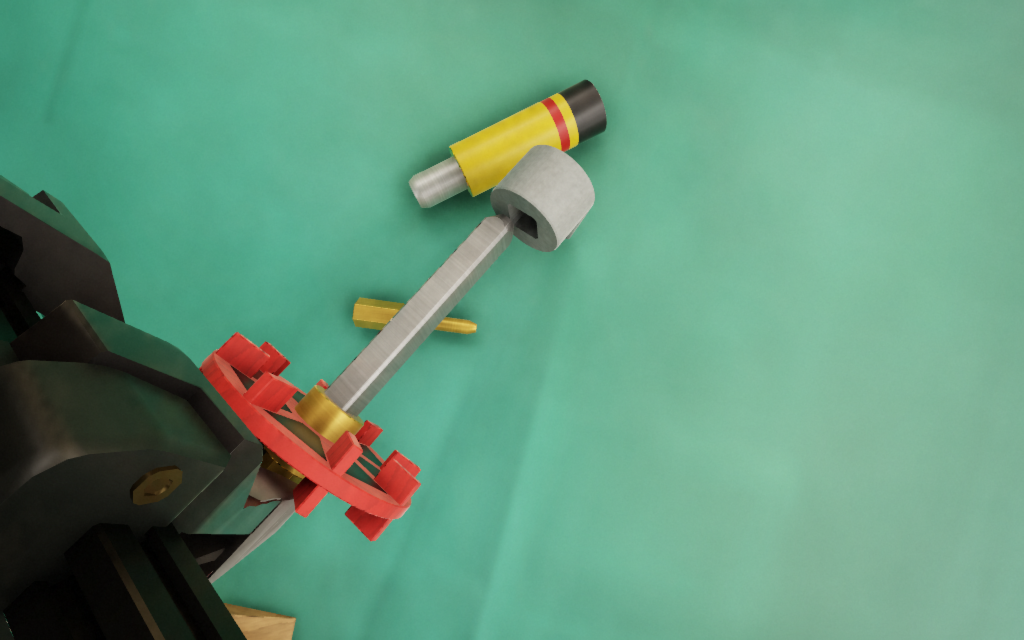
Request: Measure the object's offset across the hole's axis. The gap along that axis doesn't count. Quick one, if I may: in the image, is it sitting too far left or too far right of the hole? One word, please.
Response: left

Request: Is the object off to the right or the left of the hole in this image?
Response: The left

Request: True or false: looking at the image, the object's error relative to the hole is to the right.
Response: False

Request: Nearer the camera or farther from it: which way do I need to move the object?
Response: Nearer the camera.

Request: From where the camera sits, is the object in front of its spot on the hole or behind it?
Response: behind

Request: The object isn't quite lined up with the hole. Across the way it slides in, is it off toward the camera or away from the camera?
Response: away
